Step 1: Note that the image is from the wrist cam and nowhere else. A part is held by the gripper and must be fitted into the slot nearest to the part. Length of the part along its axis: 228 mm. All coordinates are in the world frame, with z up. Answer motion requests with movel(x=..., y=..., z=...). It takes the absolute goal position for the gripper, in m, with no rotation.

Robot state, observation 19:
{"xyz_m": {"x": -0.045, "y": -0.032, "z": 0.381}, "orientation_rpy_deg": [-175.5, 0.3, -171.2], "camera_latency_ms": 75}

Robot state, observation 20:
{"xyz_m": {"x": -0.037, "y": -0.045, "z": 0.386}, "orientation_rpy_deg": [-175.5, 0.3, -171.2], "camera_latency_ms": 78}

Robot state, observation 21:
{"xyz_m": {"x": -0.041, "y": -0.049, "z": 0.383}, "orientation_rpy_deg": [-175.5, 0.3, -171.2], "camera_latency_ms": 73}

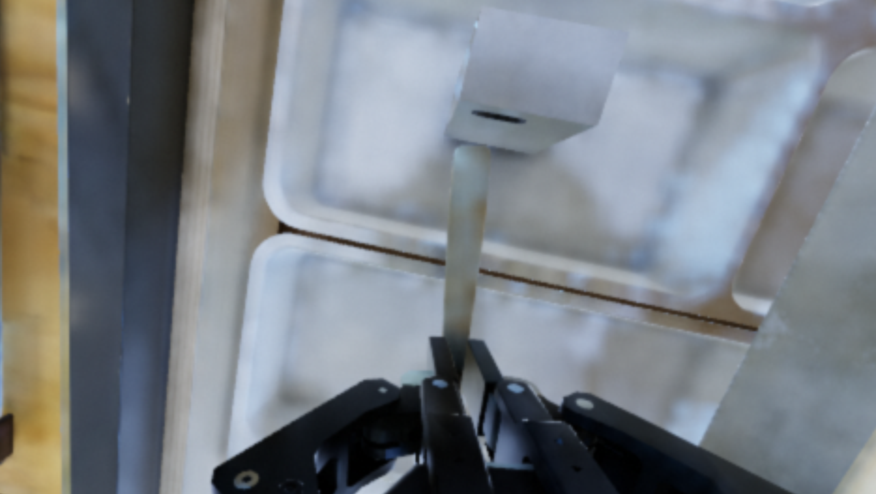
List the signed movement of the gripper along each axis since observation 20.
{"x": -0.004, "y": -0.004, "z": -0.003}

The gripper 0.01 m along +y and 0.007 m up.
movel(x=-0.041, y=-0.039, z=0.390)

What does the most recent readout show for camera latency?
73 ms
